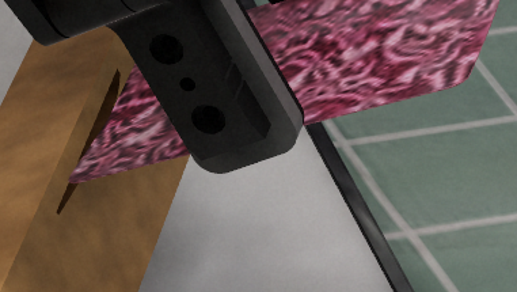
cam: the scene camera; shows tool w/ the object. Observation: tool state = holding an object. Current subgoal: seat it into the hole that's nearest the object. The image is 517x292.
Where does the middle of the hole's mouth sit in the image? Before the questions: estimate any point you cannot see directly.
[92, 145]
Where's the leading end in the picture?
[106, 117]
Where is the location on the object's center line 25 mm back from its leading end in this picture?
[214, 86]
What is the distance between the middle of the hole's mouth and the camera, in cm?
63.7 cm
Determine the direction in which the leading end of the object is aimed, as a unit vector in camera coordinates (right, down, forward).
[-0.86, 0.22, 0.46]
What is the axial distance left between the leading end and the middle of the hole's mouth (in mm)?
7
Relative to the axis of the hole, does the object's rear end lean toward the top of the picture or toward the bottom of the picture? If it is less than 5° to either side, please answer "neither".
neither
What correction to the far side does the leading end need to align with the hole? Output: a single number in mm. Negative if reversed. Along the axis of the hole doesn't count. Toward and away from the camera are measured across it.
+6
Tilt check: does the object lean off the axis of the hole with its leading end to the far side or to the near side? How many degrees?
4° to the far side
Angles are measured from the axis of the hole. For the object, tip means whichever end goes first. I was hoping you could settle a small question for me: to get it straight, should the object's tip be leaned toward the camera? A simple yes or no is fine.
Yes
